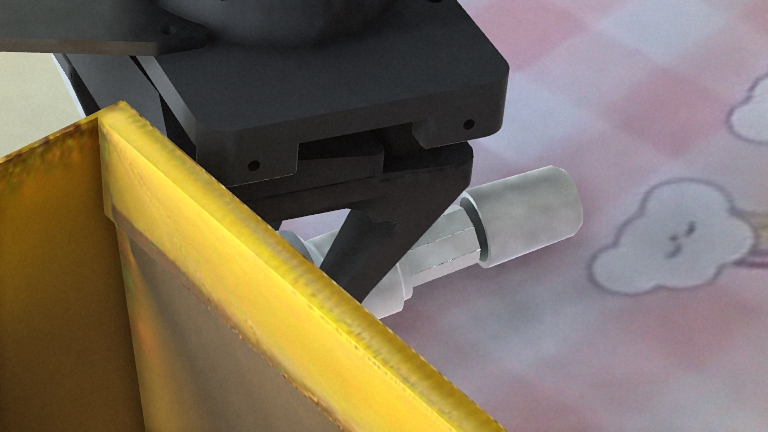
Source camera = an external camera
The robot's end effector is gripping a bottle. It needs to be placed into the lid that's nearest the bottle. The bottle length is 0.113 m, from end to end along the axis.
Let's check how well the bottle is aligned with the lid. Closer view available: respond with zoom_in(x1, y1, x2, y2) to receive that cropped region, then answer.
zoom_in(350, 180, 510, 340)
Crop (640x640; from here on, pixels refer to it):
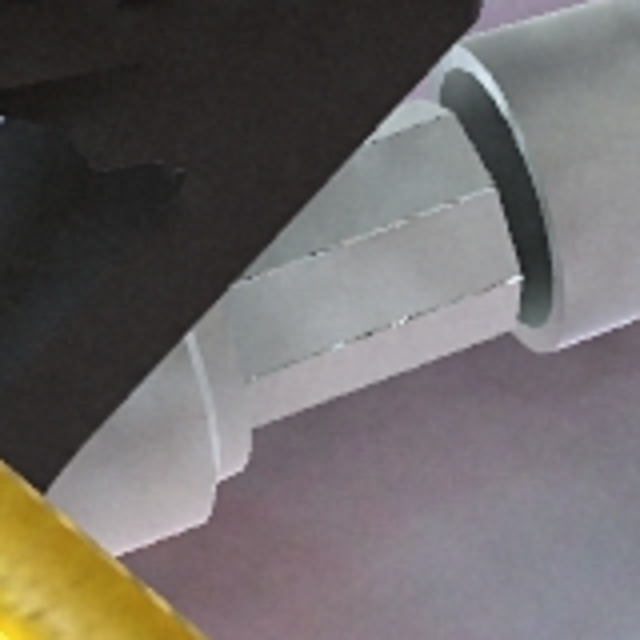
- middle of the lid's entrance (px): (495, 198)
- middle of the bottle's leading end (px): (468, 212)
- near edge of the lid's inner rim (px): (534, 185)
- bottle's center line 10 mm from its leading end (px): (306, 273)
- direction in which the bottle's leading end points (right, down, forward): [0.91, -0.33, 0.26]
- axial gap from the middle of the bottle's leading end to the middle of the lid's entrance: 3 mm
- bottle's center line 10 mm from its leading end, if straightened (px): (304, 267)
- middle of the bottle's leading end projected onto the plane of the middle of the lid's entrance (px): (514, 197)

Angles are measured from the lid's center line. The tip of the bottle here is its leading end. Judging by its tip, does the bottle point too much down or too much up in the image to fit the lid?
up

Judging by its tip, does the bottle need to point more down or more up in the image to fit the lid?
down

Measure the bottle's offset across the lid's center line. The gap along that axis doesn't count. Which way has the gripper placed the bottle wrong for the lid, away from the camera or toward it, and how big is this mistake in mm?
Toward the camera, 3 mm.
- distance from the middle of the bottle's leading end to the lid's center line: 4 mm
